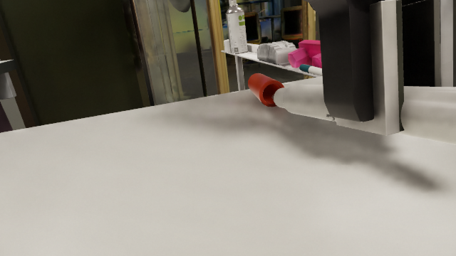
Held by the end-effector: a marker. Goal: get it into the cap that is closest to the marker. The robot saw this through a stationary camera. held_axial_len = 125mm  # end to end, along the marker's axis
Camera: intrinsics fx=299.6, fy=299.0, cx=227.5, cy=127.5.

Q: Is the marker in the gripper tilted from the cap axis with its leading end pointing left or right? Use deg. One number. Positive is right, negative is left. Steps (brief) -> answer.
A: Leading end at (272, 96)
50 mm back along its center line: (323, 102)
If it were straight, that would be at (306, 122)
The difference has a component of 16.0 px right
At about 2.13 px/mm, that's 16.0 / 2.13 = 7.5 mm
Its back end leans asin(7.5 / 50) = 9° that way, so its leading end points left
So: -9
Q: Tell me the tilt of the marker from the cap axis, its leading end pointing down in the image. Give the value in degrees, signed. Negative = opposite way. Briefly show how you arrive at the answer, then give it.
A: Leading end at (272, 96)
50 mm back along its center line: (323, 102)
If it were straight, that would be at (306, 122)
The difference has a component of 18.9 px up in the image
At about 2.18 px/mm, that's 18.9 / 2.18 = 8.7 mm
Its back end leans asin(8.7 / 50) = 10° that way, so its leading end points down in the image
So: +10
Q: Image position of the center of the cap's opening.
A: (272, 94)
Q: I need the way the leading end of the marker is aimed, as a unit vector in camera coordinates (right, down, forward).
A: [-0.31, -0.15, 0.94]
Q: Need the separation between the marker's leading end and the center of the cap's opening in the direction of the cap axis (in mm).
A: 0.3
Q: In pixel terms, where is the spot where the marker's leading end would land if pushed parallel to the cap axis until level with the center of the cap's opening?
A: (272, 96)
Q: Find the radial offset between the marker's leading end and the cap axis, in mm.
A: 1.5
